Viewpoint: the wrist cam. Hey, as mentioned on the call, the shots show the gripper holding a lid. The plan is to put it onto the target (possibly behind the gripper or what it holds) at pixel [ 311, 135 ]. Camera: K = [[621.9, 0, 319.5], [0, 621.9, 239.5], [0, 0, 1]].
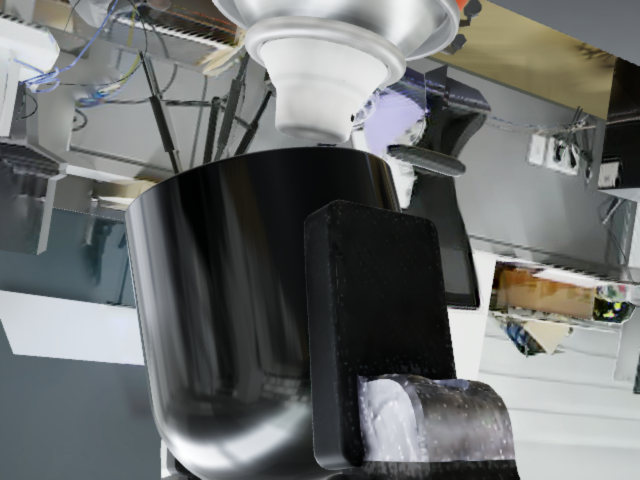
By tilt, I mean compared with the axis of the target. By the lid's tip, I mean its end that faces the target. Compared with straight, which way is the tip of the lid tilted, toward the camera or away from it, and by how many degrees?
Away from the camera, 14°
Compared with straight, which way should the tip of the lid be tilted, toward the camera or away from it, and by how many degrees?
Toward the camera, 14°
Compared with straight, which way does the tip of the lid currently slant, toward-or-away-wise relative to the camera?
Away from the camera
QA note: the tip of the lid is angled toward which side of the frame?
Left
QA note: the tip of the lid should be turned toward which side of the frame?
Right
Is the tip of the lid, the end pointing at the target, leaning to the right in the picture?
No
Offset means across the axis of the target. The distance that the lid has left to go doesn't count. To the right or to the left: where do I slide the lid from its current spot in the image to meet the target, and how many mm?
To the right, 7.4 mm
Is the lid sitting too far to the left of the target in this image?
Yes
